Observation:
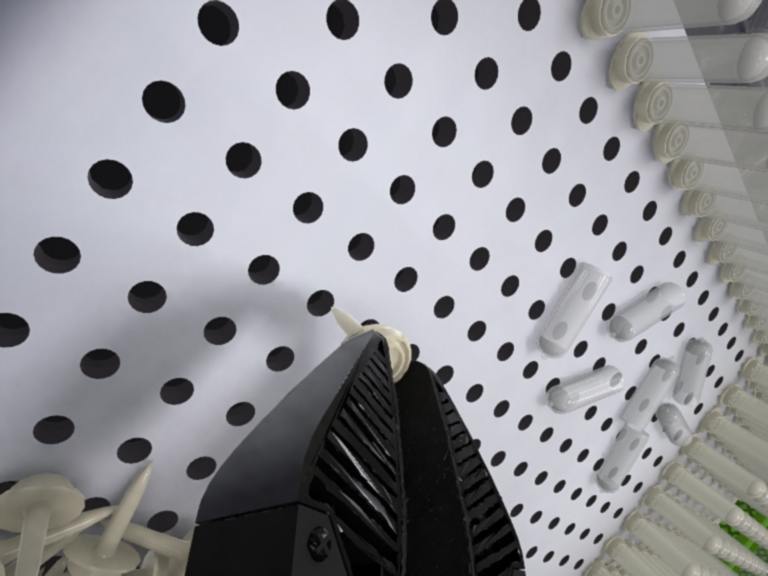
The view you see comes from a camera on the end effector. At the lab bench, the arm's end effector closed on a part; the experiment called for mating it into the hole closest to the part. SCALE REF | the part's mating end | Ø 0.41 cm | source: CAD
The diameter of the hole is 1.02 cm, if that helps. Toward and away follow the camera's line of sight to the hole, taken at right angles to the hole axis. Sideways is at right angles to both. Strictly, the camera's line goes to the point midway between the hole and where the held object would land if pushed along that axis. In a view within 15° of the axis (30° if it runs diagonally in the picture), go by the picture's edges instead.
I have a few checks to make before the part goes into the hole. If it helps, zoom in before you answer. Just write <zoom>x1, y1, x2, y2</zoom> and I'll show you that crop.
<zoom>280, 260, 380, 360</zoom>
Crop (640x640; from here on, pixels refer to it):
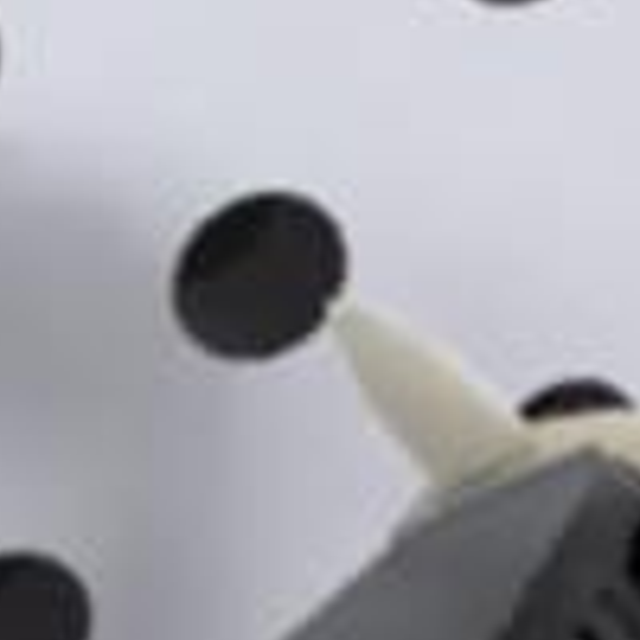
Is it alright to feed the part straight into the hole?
No. Move the part 2.2 mm further from the camera. Then slide it straight in.
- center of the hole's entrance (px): x=260, y=277
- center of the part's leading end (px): x=324, y=298
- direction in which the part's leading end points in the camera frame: [-0.47, -0.37, 0.80]
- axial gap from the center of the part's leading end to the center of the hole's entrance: 9.2 mm
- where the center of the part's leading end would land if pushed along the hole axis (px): x=262, y=229
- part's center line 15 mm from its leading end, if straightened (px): x=439, y=424
